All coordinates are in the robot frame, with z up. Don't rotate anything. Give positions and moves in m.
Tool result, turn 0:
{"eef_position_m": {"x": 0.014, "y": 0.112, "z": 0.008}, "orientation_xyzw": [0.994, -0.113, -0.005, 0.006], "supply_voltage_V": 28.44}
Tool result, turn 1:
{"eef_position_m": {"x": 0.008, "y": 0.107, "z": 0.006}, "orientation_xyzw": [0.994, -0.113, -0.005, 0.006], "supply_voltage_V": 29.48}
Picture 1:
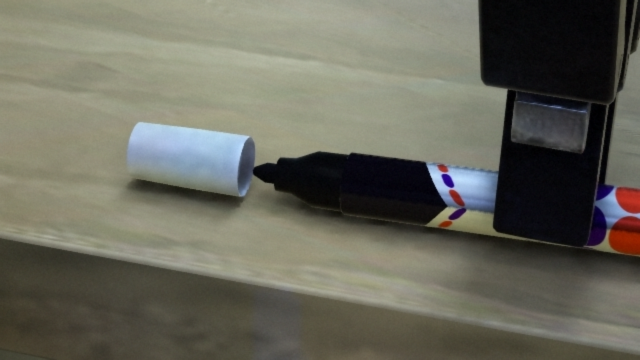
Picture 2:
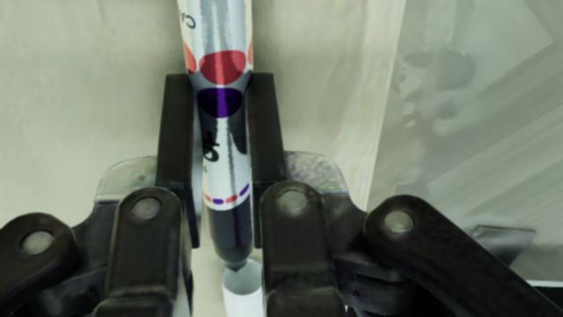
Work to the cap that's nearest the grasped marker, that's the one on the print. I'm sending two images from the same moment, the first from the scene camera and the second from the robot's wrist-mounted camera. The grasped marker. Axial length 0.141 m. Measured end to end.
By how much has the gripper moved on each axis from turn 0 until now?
{"x": -0.006, "y": -0.005, "z": -0.002}

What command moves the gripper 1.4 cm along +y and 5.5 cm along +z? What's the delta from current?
{"x": 0.000, "y": 0.014, "z": 0.055}
